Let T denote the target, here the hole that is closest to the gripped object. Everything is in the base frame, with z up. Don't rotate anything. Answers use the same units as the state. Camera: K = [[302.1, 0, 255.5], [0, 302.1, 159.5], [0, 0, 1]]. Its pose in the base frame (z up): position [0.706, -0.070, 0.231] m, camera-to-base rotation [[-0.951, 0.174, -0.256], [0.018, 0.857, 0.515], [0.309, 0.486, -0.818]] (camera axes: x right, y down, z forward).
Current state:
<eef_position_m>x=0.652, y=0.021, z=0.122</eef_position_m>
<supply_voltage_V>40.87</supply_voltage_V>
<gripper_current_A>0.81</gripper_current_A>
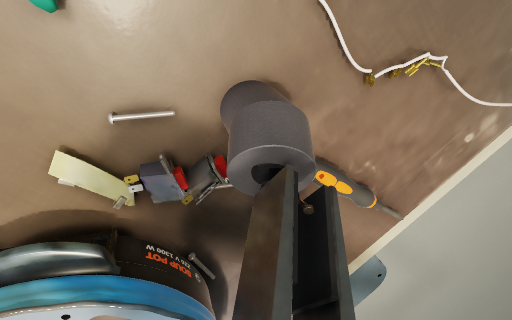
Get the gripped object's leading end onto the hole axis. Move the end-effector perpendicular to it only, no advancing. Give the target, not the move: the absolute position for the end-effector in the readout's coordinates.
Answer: x=0.656, y=0.021, z=0.121
